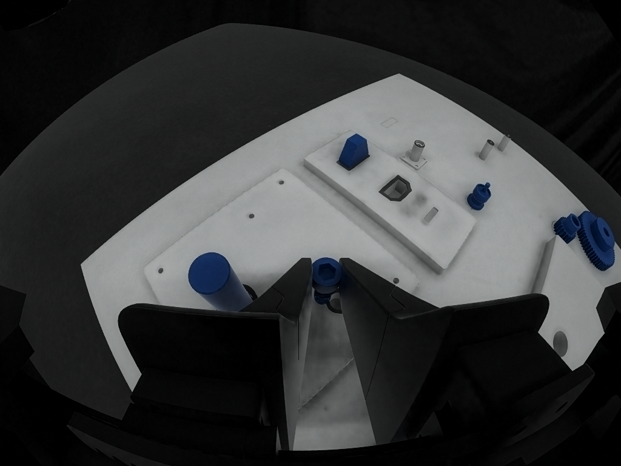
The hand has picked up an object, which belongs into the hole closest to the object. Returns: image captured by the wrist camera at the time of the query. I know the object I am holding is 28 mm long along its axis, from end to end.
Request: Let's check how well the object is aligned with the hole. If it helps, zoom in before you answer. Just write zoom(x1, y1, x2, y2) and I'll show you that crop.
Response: zoom(280, 250, 380, 350)
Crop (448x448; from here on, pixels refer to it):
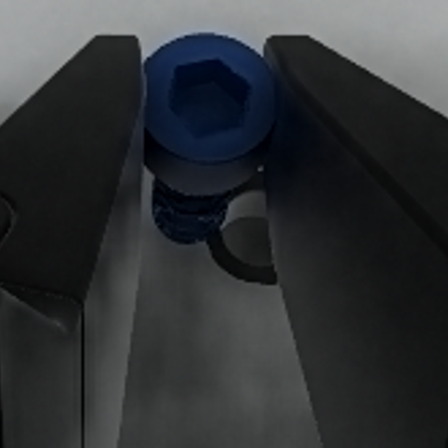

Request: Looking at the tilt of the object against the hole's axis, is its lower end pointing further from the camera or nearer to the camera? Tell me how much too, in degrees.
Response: 3 degrees nearer

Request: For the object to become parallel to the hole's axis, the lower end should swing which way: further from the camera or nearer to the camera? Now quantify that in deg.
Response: 3 degrees further
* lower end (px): [188, 208]
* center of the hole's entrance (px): [261, 227]
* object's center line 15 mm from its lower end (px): [197, 154]
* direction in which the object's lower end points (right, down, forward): [-0.02, 0.56, 0.83]

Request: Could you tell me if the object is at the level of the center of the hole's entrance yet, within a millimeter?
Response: yes
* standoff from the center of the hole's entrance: 0 mm
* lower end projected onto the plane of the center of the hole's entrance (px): [188, 209]
